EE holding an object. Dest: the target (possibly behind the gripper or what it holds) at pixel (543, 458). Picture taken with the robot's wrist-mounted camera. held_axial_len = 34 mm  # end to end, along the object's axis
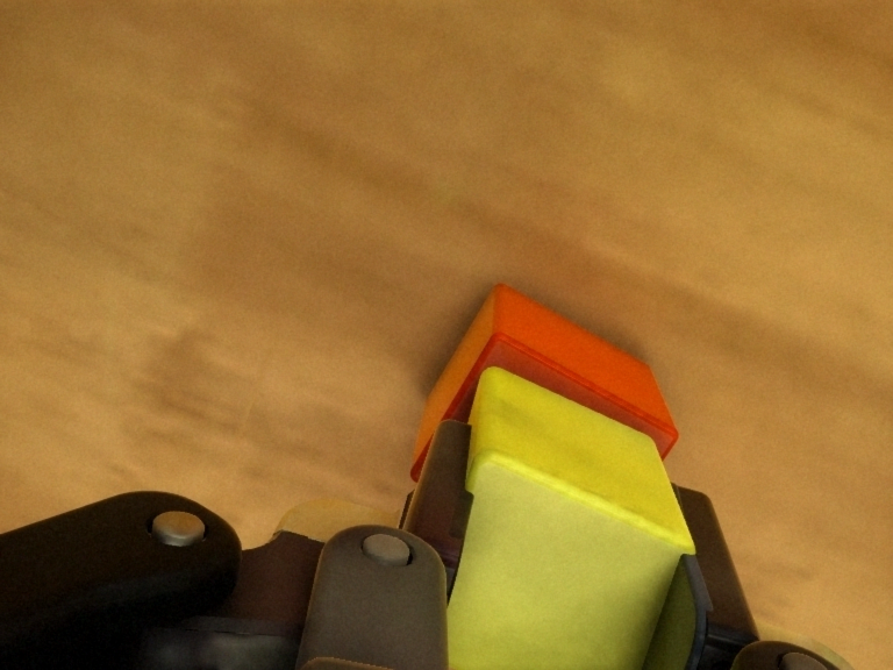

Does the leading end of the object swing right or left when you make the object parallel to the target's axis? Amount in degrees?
0.4° left

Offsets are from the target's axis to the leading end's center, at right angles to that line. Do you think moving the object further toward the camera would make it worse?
No

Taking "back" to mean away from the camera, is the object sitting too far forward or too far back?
too far back

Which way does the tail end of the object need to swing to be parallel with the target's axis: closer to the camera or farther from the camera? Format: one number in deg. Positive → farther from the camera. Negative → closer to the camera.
1.4

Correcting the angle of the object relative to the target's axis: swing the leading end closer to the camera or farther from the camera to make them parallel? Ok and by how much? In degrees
1.4° closer
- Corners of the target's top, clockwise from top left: [497, 329], [685, 435], [585, 577], [405, 480]
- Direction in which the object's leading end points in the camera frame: [0.07, -0.27, 0.96]
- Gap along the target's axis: 2 mm
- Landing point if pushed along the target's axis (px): [544, 480]
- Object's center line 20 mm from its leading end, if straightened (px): [550, 551]
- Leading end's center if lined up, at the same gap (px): [543, 462]
